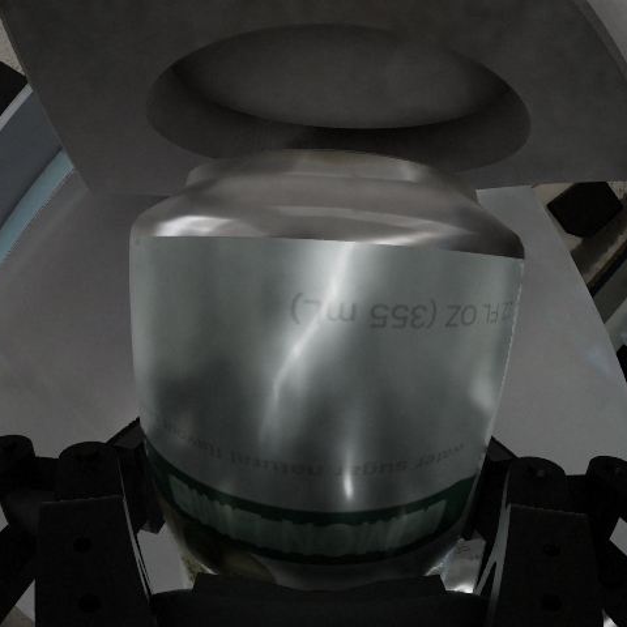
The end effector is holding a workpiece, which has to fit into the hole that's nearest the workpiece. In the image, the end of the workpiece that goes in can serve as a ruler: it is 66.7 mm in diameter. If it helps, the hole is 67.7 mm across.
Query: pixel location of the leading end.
(332, 179)
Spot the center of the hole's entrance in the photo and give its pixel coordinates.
(336, 134)
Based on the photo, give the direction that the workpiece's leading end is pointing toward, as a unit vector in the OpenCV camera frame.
[0.07, -0.98, -0.19]
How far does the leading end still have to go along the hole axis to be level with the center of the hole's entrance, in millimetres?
9.0 mm
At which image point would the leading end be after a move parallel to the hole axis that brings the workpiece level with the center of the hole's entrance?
(335, 133)
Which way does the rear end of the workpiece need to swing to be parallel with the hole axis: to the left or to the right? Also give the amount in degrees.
1° right
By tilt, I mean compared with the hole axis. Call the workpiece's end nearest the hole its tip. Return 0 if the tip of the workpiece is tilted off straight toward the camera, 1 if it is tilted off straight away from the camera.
0
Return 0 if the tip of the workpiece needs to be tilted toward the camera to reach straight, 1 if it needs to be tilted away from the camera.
1
